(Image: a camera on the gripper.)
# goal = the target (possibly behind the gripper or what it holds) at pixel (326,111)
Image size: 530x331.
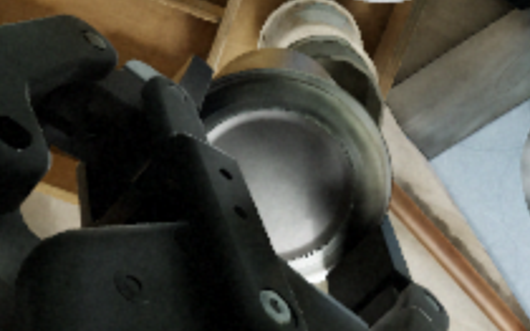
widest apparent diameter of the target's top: 117 px
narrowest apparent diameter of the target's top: 112 px
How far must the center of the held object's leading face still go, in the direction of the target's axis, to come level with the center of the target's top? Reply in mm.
Hard to tell at this size: roughly 3 to 27 mm. A closer look would settle it.
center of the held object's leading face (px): [271, 113]
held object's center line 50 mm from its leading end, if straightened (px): [268, 159]
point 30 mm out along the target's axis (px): [332, 135]
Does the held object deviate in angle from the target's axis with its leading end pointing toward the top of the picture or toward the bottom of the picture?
up
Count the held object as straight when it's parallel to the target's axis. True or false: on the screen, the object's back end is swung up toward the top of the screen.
False
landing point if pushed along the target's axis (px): [272, 108]
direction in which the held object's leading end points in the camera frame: [0.03, -0.30, 0.95]
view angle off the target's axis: 15.1°
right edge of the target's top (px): [385, 112]
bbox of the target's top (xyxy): [268, 54, 384, 166]
